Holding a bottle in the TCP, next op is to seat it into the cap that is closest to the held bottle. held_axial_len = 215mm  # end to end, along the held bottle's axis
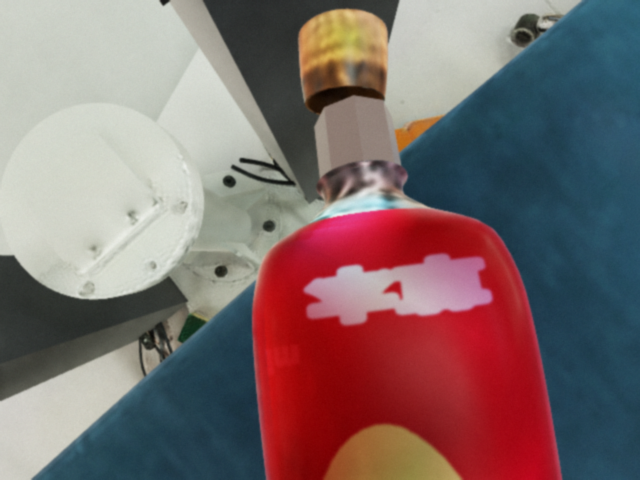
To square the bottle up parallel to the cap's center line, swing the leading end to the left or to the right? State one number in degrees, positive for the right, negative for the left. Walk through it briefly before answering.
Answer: Leading end at (353, 121)
50 mm back along its center line: (374, 272)
If it were straight, that would be at (357, 278)
The difference has a component of 14.9 px to the right
At about 3.39 px/mm, that's 14.9 / 3.39 = 4.4 mm
Its rear end leans asin(4.4 / 50) = 5° that way, so its leading end points to the left
=> +5
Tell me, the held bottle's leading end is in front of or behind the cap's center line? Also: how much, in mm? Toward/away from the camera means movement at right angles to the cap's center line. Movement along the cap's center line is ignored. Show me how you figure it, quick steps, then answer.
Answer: Leading end at (353, 121), cap at (344, 102)
Gap along the axis ≈ 10.1 mm
Pushed straight in, it lands at (352, 90)
Its miss has a component of 11.7 px toward the viewer
Scale that way ≈ 1.21 px/mm
Offset = 11.7 / 1.21 = 9.7 mm
=> 9.7 mm in front
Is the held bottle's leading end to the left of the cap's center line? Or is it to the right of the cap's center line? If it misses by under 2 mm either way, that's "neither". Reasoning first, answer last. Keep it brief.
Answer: Leading end at (353, 121), cap at (344, 102)
Gap along the axis ≈ 10.1 mm
Pushed straight in, it lands at (352, 90)
Its miss has a component of 7.8 px to the right
Scale that way ≈ 3.0 px/mm
Offset = 7.8 / 3.0 = 2.6 mm
=> Right
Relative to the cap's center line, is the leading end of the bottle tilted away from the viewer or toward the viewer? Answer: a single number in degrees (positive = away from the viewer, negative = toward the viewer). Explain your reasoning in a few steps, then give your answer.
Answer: If it were straight, the bottle would be seen about 71° from end-on
It's seen about 54° from end-on
Its rear end leans 71 - 54 = 17° toward the viewer, so its leading end points away from the viewer
=> +17
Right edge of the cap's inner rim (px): (382, 100)
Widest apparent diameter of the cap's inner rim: 76 px
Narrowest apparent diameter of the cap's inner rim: 29 px
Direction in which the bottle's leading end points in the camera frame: [-0.09, -0.94, 0.33]
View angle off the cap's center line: 68°
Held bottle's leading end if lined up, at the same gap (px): (345, 131)
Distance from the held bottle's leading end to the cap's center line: 10.0 mm
